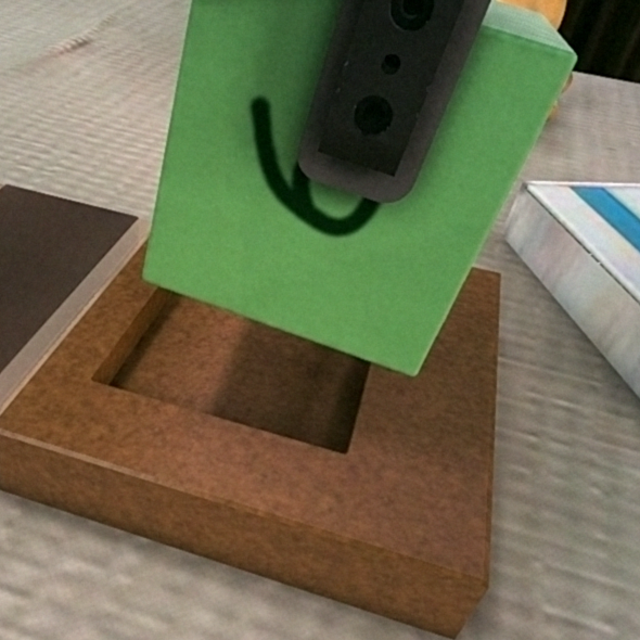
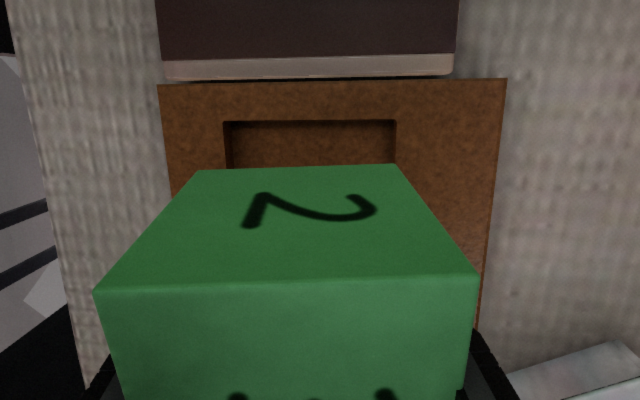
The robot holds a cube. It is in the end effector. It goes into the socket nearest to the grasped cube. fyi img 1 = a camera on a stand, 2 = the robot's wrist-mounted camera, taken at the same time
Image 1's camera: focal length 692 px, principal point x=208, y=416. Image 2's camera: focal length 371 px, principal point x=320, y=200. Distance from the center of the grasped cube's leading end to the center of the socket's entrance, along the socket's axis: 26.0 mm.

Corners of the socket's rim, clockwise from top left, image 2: x=222, y=120, x=397, y=119, x=390, y=279, x=235, y=275
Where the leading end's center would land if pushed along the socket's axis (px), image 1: x=286, y=350
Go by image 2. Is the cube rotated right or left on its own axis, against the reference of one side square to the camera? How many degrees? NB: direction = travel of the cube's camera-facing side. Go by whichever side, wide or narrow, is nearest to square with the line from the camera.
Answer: Left, 4 degrees
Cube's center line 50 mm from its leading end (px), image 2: x=298, y=358
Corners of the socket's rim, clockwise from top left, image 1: x=180, y=255, x=386, y=306, x=347, y=455, x=89, y=380
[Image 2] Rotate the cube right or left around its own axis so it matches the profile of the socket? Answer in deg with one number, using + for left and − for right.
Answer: 0
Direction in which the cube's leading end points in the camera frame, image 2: [-0.03, -0.38, 0.92]
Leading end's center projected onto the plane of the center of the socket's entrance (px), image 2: x=309, y=226
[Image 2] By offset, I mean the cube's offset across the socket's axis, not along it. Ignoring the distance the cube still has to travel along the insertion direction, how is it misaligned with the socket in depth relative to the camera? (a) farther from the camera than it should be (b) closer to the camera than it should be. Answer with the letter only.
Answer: a
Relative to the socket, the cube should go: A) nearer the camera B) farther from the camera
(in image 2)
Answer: A
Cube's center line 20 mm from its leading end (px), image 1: x=326, y=199
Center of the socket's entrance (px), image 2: x=309, y=203
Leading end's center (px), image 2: x=301, y=251
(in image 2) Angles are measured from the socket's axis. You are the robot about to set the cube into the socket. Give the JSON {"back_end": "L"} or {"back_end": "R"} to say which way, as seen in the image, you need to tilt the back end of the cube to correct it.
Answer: {"back_end": "L"}
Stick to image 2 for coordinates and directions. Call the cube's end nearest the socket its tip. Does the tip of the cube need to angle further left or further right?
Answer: Further right
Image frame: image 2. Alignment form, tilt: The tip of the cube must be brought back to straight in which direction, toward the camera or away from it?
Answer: The tip must be brought back 4° away from the camera.
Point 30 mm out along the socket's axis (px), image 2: x=300, y=228
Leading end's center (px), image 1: x=302, y=272
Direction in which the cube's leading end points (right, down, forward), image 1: [-0.22, 0.76, 0.62]
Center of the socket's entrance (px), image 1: x=251, y=340
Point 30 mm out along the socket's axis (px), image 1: x=265, y=248
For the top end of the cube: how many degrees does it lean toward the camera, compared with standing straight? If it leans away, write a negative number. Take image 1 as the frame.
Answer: -6°
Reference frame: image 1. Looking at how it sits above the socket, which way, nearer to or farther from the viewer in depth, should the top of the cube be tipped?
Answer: Toward the viewer
